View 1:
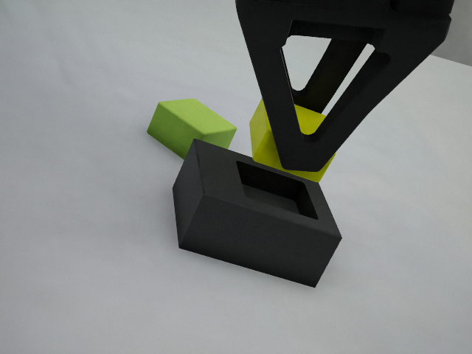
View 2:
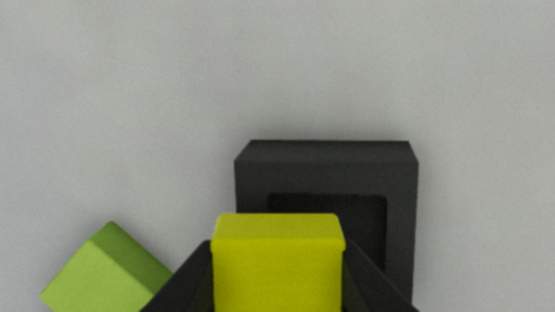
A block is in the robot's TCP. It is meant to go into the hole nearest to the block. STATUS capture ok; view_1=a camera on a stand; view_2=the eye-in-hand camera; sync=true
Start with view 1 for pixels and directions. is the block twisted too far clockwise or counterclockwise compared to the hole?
clockwise

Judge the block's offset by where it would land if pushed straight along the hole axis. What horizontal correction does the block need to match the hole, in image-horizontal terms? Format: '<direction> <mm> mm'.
right 4 mm

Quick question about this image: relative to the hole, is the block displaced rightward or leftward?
It's displaced leftward.

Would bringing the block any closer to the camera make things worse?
No

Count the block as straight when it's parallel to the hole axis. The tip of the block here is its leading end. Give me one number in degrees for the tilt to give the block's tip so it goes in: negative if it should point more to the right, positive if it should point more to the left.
-2°

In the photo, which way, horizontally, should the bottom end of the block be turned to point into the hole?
Right

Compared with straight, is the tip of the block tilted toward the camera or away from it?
The tip is tilted 8° away from the camera.
